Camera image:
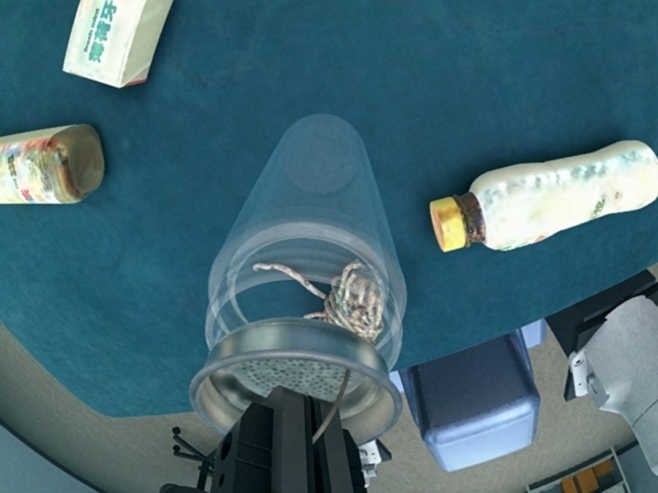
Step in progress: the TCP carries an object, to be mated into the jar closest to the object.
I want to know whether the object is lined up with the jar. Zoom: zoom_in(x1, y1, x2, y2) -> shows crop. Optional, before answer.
zoom_in(180, 153, 520, 493)
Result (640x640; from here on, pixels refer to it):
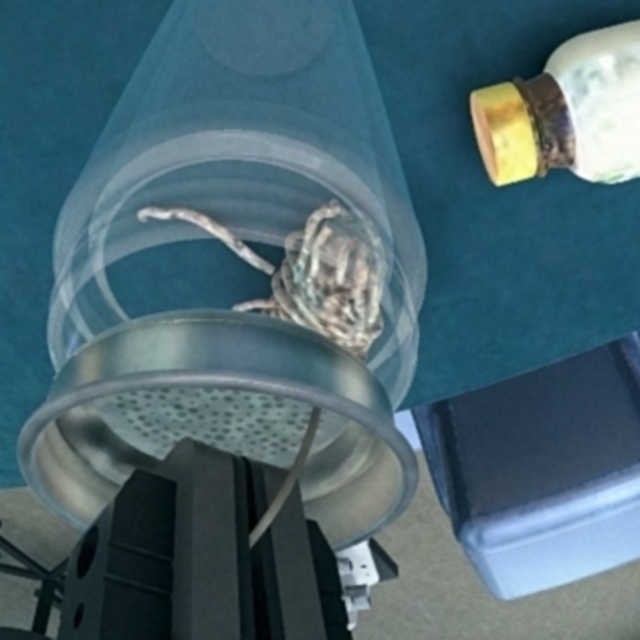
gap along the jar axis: 8.2 mm
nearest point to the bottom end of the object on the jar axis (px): [224, 417]
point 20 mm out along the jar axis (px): [218, 486]
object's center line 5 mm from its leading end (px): [219, 434]
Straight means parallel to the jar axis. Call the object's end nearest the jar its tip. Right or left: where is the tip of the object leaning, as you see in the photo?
left
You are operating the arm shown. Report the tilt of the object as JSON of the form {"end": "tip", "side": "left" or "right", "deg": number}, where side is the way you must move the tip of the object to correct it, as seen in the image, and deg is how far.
{"end": "tip", "side": "right", "deg": 1.6}
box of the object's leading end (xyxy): [72, 300, 372, 477]
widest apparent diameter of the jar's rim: 343 px
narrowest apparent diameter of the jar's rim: 223 px
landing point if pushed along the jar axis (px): [225, 362]
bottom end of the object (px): [221, 405]
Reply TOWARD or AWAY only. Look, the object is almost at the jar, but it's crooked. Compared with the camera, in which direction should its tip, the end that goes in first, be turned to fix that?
AWAY
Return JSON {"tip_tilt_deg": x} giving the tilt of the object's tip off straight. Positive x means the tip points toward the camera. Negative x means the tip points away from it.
{"tip_tilt_deg": 1.6}
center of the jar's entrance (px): [228, 375]
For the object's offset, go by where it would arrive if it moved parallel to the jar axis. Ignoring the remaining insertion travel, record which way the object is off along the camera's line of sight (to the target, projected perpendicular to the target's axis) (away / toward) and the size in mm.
Toward, 3.0 mm
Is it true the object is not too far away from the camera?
Yes
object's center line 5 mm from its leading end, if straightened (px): [218, 433]
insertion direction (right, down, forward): [0.01, -0.53, 0.85]
